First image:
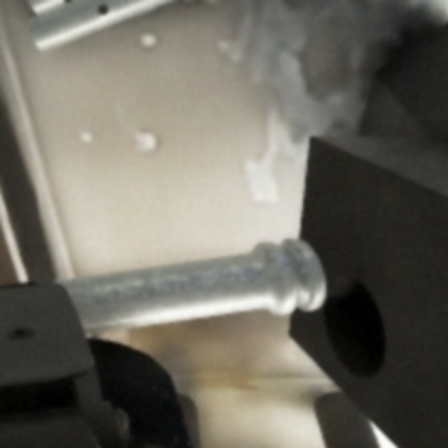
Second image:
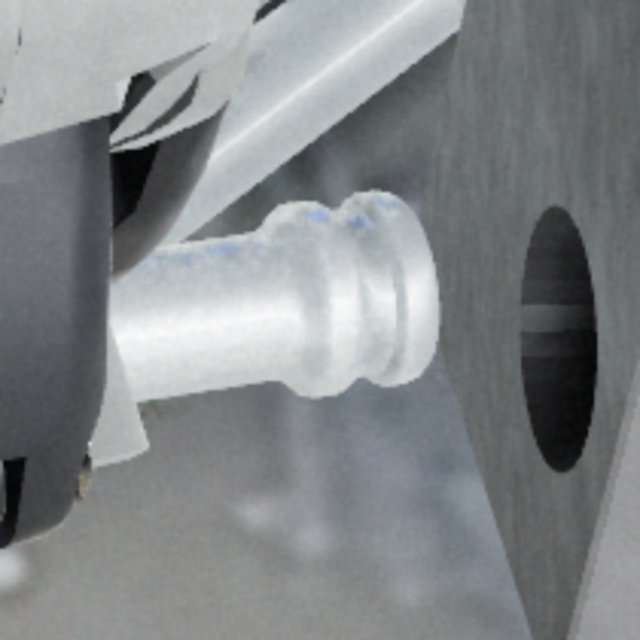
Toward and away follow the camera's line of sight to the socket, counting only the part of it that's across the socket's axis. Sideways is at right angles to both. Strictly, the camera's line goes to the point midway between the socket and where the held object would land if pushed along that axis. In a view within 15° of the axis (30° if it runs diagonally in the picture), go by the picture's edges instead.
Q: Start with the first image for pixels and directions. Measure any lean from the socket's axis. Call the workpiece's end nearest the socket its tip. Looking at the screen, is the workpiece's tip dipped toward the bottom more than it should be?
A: No
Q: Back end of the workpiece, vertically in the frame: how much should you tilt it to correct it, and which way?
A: 7.8°, up
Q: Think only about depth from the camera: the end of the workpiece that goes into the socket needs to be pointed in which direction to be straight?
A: Away from the camera
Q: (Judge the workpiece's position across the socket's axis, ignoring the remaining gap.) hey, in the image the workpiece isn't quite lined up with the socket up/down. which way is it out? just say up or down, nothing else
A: up
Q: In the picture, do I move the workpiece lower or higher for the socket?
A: Move it lower in the picture.
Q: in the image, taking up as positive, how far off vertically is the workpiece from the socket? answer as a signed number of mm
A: +10.5 mm
